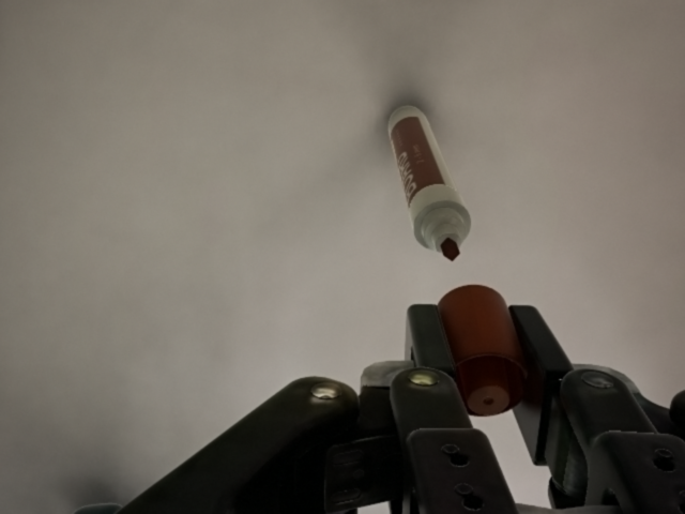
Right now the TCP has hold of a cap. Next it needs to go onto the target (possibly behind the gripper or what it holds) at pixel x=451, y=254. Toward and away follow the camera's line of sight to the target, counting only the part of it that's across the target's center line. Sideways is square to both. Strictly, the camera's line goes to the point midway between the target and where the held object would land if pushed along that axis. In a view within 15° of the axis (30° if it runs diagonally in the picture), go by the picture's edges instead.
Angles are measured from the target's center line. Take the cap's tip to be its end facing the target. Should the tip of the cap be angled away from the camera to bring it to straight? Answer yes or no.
yes

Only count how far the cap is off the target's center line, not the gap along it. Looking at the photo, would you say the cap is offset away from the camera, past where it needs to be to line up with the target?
Yes

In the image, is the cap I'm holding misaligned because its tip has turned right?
Yes
